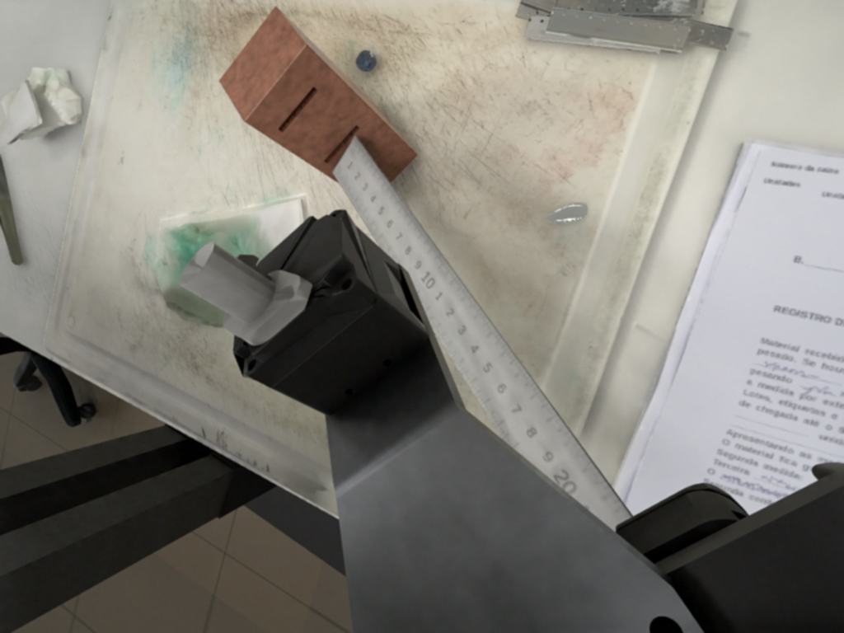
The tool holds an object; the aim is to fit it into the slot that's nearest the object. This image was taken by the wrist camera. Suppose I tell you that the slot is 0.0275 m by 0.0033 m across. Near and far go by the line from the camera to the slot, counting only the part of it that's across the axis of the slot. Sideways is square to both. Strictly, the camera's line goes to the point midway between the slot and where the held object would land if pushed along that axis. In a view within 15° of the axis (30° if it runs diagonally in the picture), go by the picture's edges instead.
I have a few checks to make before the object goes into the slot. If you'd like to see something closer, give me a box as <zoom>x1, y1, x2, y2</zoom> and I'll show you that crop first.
<zoom>280, 80, 460, 260</zoom>
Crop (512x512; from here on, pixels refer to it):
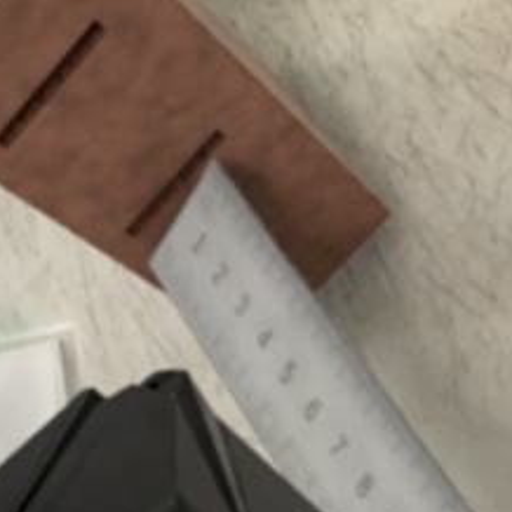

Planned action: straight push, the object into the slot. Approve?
No. Swing the object's back end 5° away from the camera, pivoting on its leading end. Turn it 12° clockwise, as seen from its back end. Move the object 2.3 mm right. Then guide it straight in.

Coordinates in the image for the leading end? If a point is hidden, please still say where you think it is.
[181, 212]

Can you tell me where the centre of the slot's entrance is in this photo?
[175, 184]

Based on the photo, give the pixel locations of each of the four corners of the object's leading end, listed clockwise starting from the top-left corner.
[213, 158], [217, 160], [151, 264], [147, 262]

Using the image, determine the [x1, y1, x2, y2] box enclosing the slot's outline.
[124, 127, 226, 238]

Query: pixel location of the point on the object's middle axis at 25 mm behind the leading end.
[233, 288]

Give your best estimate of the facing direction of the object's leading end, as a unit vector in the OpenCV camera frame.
[-0.47, -0.75, 0.47]

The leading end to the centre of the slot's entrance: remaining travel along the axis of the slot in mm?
6.8 mm

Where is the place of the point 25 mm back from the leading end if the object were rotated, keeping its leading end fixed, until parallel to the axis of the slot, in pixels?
[240, 293]

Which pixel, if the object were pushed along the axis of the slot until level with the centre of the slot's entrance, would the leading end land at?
[166, 192]
